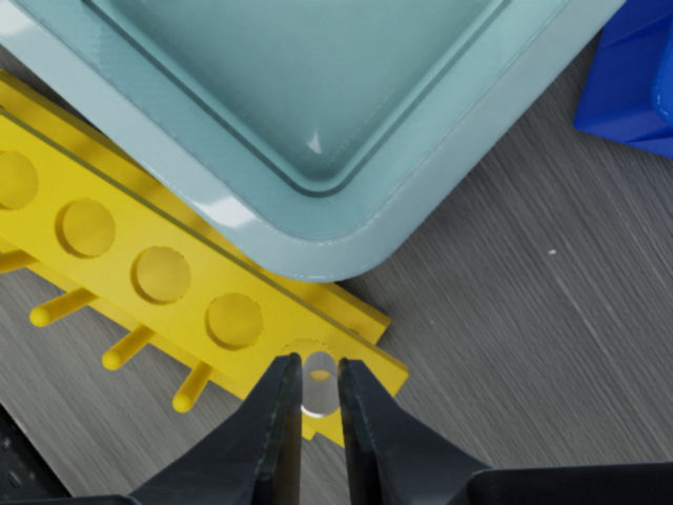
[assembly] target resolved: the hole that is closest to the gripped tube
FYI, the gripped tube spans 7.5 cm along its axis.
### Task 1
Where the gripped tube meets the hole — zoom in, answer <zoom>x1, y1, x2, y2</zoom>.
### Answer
<zoom>250, 290, 390, 430</zoom>
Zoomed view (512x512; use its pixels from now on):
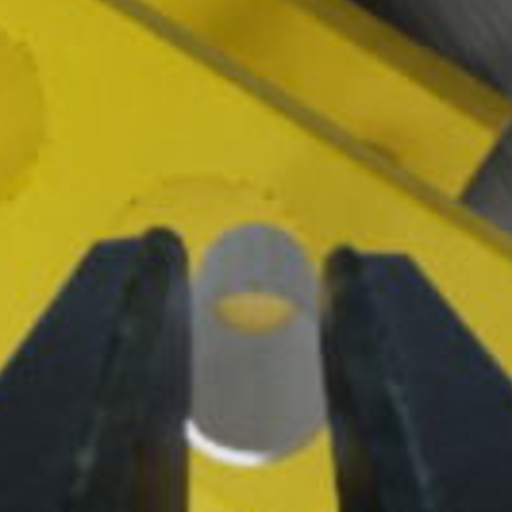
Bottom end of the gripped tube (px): (255, 277)
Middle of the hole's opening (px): (204, 280)
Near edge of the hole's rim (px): (210, 177)
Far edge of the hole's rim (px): (198, 382)
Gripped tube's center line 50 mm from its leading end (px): (253, 331)
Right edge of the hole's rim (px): (310, 286)
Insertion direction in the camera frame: [-0.02, -0.12, 0.99]
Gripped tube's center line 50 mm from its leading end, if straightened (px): (251, 478)
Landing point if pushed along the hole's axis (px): (255, 263)
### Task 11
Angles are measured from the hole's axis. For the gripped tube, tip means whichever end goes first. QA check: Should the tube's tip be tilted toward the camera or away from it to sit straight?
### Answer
The tip should be tilted 13.1° toward the camera.
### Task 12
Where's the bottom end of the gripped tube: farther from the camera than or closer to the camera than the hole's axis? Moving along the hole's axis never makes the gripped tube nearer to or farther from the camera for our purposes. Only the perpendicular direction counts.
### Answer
Closer
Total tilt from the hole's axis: 13.1°
